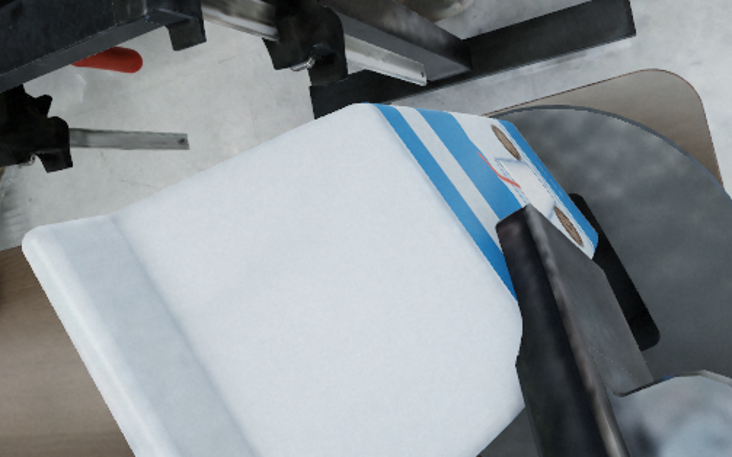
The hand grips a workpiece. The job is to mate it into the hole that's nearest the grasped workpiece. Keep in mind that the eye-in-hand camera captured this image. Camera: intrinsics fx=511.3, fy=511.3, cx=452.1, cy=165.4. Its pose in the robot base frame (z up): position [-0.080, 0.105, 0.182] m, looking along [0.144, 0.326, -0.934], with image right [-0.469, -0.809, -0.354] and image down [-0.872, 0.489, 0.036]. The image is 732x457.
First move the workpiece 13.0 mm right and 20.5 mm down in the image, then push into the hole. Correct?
Not yet. Roll the workpiece 8° clockwise, as seen from its rear end. Then make that move, and guide it straight in.
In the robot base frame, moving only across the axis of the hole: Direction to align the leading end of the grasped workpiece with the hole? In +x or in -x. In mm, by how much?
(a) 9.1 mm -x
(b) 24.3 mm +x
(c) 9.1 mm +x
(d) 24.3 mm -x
d
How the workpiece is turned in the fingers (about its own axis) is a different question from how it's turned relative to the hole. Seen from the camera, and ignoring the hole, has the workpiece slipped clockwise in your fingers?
No
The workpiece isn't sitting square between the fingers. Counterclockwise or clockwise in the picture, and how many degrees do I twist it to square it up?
Clockwise, 4°
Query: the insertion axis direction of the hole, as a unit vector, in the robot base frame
[0.00, 0.00, -1.00]
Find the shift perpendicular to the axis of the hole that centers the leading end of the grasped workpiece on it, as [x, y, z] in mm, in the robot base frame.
[-24.3, -1.0, 0.0]
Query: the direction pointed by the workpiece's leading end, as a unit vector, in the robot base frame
[0.02, 0.00, -1.00]
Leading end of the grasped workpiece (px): [498, 219]
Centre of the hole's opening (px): [547, 297]
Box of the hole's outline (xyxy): [444, 187, 667, 401]
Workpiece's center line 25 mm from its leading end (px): [469, 237]
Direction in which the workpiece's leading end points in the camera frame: [0.34, -0.06, 0.94]
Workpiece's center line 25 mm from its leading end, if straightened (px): [467, 234]
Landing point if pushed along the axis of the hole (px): [500, 218]
